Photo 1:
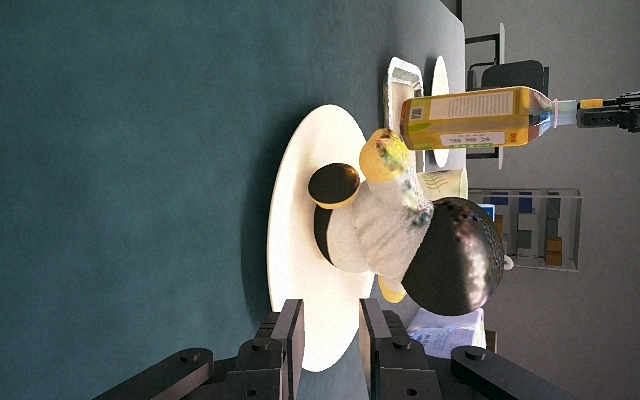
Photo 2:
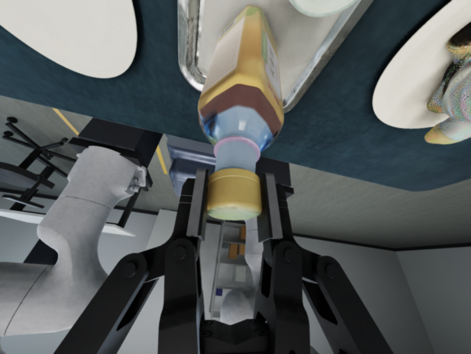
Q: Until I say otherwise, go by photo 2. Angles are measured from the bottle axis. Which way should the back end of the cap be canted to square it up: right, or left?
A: It should be canted left.

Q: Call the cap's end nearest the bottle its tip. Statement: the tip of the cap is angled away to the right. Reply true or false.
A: false

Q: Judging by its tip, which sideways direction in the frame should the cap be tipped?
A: Right

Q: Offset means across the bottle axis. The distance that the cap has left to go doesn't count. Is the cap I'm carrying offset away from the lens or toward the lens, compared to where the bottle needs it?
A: It's offset toward the lens.

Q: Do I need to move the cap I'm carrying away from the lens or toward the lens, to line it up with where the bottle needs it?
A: I need to move it away from the lens.

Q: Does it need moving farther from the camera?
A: Yes.
